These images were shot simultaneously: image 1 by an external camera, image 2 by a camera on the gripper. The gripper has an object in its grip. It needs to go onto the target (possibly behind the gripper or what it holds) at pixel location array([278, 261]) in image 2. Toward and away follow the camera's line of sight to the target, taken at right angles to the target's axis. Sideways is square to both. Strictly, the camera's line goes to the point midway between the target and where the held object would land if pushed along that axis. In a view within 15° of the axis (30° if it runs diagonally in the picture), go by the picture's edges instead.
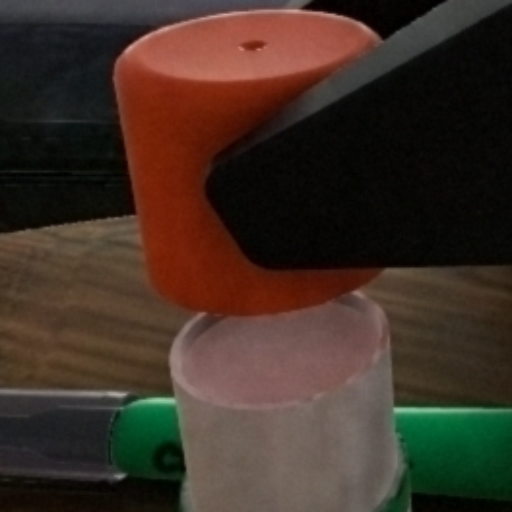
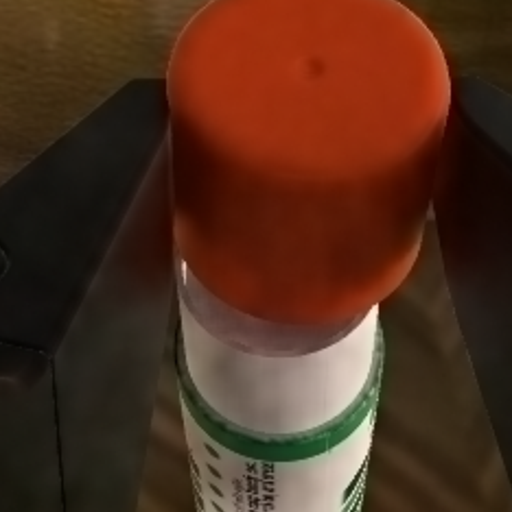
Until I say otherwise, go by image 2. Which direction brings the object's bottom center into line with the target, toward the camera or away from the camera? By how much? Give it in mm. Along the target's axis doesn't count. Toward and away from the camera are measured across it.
0 mm

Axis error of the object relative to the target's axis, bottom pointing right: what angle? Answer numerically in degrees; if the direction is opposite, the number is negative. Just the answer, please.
-2
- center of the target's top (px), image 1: (282, 339)
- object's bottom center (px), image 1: (279, 249)
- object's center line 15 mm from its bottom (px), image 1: (262, 121)
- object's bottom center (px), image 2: (297, 214)
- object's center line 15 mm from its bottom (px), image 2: (304, 123)
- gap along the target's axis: 10 mm
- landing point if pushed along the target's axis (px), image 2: (296, 265)
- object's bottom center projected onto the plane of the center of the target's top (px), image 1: (287, 328)
